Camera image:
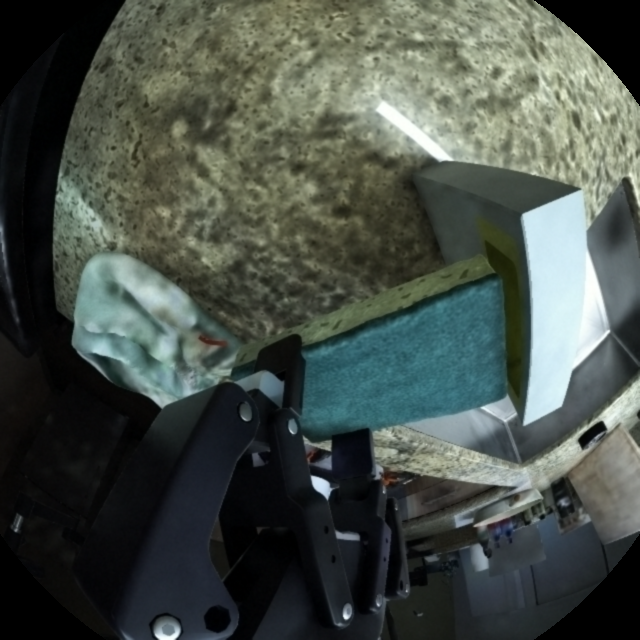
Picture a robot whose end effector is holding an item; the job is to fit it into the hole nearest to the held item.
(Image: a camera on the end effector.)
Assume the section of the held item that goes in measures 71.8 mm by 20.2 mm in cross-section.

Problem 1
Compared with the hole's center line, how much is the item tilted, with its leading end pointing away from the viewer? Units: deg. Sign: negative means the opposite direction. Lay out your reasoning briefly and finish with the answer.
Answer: If it were straight, the item would be seen about 74° from end-on
It's seen about 78° from end-on
Its tail end leans 78 - 74 = 4° away from the viewer, so its leading end points toward the viewer
Answer: -4
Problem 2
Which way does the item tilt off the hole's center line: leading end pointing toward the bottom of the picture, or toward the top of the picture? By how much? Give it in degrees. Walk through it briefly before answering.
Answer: Leading end at x=502, y=333
50 mm back along its center line: x=394, y=370
If it were straight, that would be at x=395, y=378
The difference has a component of 8.2 px toward the top of the picture
At about 2.29 px/mm, that's 8.2 / 2.29 = 3.6 mm
Its tail end leans asin(3.6 / 50) = 4° that way, so its leading end points toward the bottom of the picture
Answer: down, 4°
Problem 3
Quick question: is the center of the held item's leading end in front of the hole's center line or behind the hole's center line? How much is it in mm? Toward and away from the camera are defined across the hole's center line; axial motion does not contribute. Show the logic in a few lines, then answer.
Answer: Leading end at x=502, y=333, hole at x=507, y=329
Gap along the axis ≈ 2.0 mm
Pushed straight in, it lands at x=506, y=331
Its miss has a component of 2.3 px away from the viewer
Scale that way ≈ 0.69 px/mm
Offset = 2.3 / 0.69 = 3.3 mm
Answer: behind, 3.3 mm
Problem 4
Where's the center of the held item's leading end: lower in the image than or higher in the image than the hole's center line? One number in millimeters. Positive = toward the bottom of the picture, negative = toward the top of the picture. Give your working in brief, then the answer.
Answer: Leading end at x=502, y=333, hole at x=507, y=329
Gap along the axis ≈ 2.0 mm
Pushed straight in, it lands at x=506, y=331
Its miss has a component of 1.2 px toward the bottom of the picture
Scale that way ≈ 2.42 px/mm
Offset = 1.2 / 2.42 = 0.5 mm
Answer: 0.5
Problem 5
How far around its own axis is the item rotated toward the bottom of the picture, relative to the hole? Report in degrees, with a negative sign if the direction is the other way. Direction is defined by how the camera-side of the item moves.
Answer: 0
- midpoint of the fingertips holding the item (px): x=321, y=382
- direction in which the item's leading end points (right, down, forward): [0.85, -0.33, -0.41]
